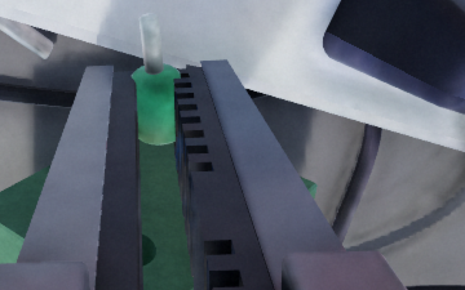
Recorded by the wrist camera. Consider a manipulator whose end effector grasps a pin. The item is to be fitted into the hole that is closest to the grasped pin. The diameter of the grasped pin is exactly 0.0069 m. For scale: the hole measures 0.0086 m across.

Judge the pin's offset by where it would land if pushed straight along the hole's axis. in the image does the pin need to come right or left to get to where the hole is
left

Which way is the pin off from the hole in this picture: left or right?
right

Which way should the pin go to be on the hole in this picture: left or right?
left

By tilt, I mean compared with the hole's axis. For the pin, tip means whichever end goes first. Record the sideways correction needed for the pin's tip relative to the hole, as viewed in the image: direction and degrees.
Left, 10°

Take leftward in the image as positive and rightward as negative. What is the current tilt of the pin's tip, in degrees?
-10°

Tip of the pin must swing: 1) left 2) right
1
